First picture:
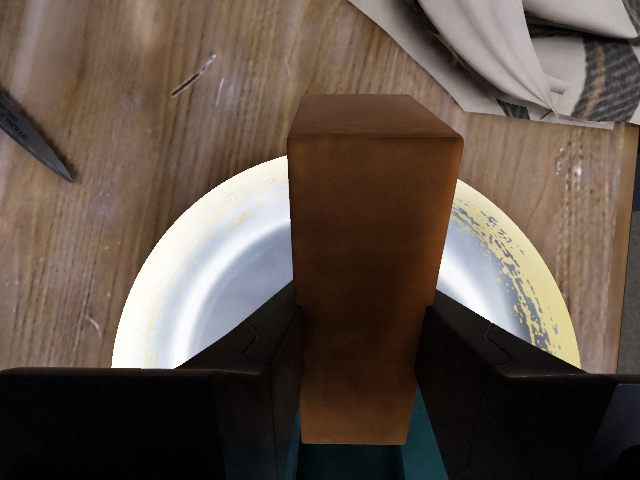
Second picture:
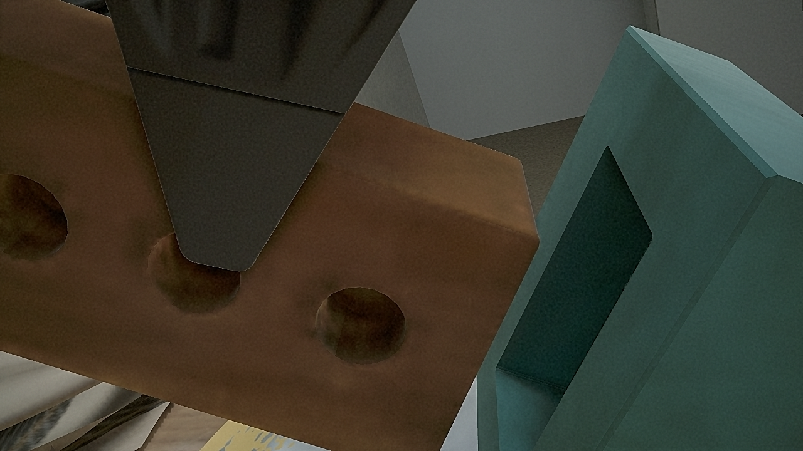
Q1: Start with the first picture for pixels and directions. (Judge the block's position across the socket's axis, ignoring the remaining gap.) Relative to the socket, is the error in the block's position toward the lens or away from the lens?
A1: Away from the lens
